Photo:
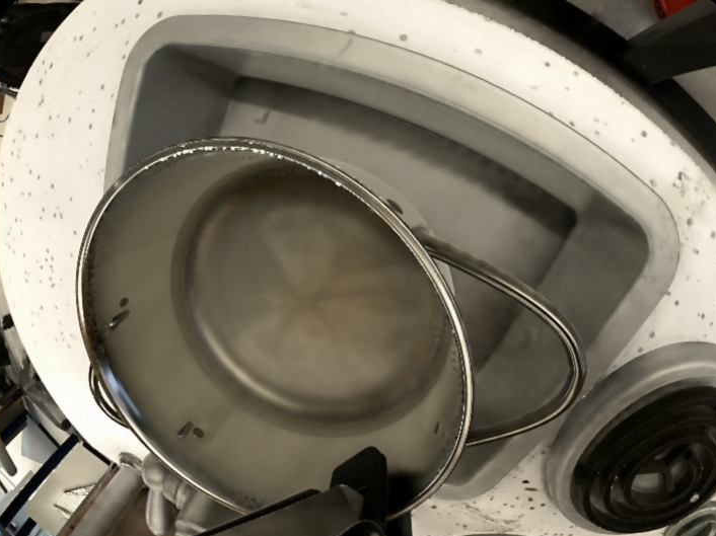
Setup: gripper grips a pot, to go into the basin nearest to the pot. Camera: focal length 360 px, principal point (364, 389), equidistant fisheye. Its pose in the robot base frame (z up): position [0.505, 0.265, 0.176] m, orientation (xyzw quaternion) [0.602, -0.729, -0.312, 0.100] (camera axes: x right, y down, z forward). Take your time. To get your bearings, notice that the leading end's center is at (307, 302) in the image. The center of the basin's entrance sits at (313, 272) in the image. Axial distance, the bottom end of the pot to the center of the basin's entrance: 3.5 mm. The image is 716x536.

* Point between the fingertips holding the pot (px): (373, 473)
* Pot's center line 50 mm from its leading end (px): (246, 368)
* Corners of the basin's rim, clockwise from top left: (147, 44), (661, 244), (459, 491), (115, 325)
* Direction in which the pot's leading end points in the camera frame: [0.24, -0.58, 0.78]
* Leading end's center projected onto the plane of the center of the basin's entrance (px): (310, 299)
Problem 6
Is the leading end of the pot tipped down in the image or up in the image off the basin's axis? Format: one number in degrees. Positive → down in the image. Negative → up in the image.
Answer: 0
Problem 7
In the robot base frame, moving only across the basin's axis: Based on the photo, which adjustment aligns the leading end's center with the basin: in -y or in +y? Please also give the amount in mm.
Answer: -y, 4.8 mm
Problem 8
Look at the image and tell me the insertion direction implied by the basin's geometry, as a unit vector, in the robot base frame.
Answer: [0.00, 0.00, -1.00]
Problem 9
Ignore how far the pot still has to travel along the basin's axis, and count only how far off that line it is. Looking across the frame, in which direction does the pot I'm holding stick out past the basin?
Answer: To the left.
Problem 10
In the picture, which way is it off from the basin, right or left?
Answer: left
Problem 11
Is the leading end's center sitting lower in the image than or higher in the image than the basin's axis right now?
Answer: Lower
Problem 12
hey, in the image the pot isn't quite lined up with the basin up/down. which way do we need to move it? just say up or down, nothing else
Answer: up
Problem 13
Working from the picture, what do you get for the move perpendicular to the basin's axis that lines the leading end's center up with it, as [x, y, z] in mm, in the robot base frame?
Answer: [11.0, -4.8, 0.0]
